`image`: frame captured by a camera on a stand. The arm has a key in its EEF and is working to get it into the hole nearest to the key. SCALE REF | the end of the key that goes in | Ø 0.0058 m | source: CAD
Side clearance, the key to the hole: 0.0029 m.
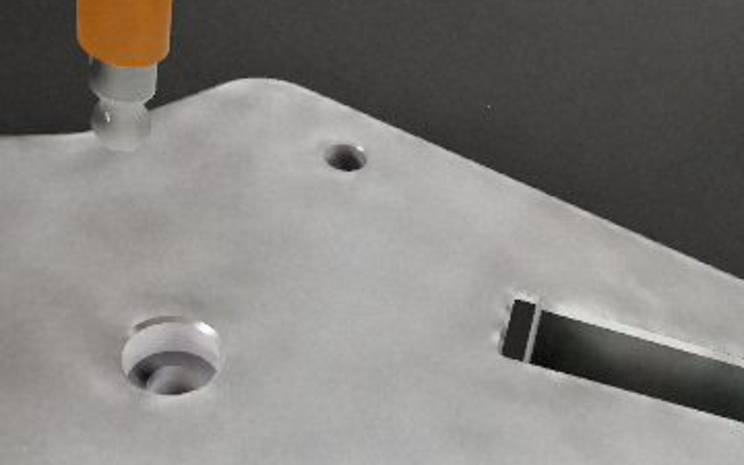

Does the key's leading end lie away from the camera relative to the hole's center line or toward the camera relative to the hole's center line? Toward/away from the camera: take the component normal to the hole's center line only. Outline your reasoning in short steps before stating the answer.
Lower end at [120, 139], hole at [171, 355]
Gap along the axis ≈ 38.7 mm
Pushed straight in, it lands at [141, 373]
Its miss has a component of 16.4 px toward the camera
Scale that way ≈ 6.22 px/mm
Offset = 16.4 / 6.22 = 2.6 mm
=> toward
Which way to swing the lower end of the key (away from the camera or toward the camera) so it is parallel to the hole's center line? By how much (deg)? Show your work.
If it were straight, the key would be seen about 48° from end-on
It's seen about 50° from end-on
Its back end leans 50 - 48 = 2° away from the camera, so its lower end points toward the camera
=> away, 2°
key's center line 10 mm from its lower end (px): [123, 55]
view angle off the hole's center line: 38°
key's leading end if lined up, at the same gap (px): [159, 122]
